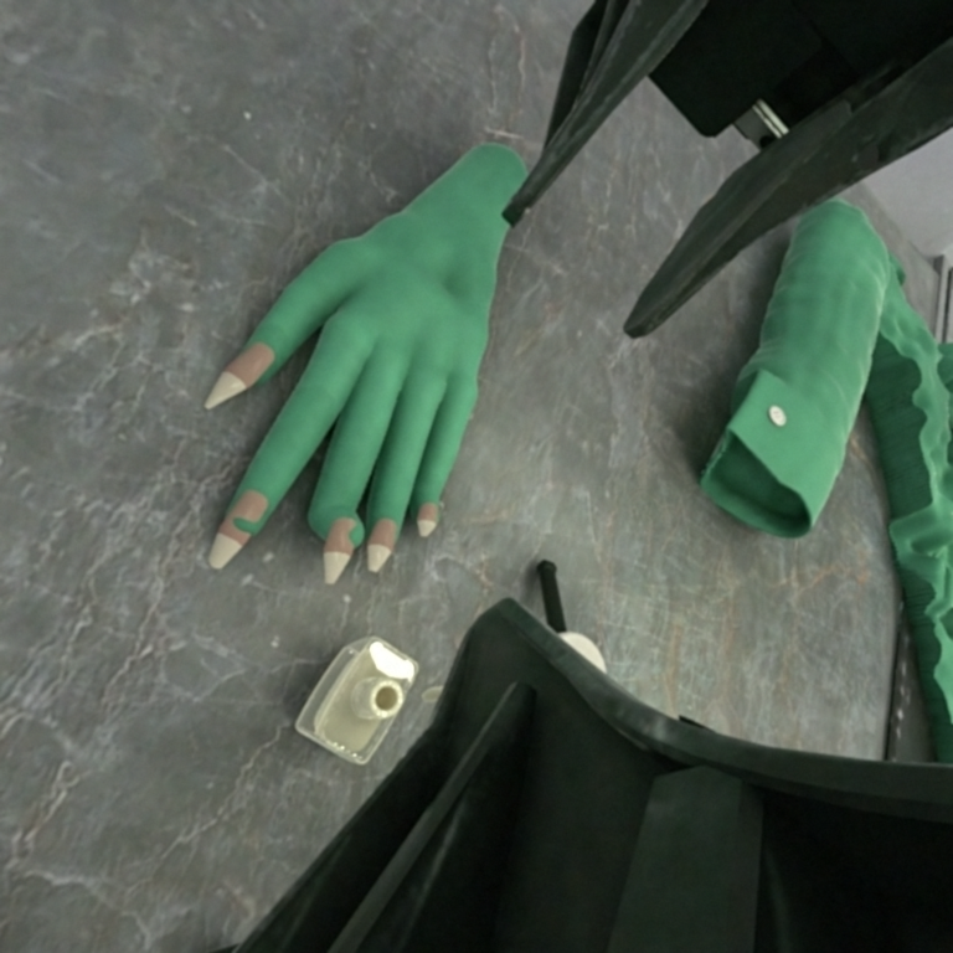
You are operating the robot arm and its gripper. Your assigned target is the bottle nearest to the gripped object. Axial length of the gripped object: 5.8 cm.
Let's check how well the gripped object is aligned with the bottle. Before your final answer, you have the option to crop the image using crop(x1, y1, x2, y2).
crop(350, 630, 480, 760)
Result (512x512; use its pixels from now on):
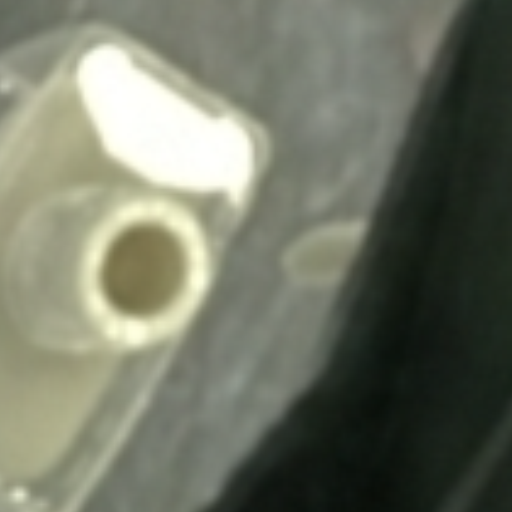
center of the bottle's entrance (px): [143, 269]
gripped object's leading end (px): [299, 258]
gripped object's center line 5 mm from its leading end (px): [337, 253]
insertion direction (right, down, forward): [-0.50, 0.29, 0.81]
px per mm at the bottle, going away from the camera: 12.3
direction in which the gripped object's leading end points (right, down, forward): [-0.55, 0.34, 0.77]
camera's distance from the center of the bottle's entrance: 19.8 cm
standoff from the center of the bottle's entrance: 30.8 mm
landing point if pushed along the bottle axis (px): [121, 260]
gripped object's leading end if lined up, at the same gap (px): [324, 268]

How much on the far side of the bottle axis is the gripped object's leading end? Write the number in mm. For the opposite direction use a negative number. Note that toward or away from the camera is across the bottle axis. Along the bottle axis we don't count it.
-1.8

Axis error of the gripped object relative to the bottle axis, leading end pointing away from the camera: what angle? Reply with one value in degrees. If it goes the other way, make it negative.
-3
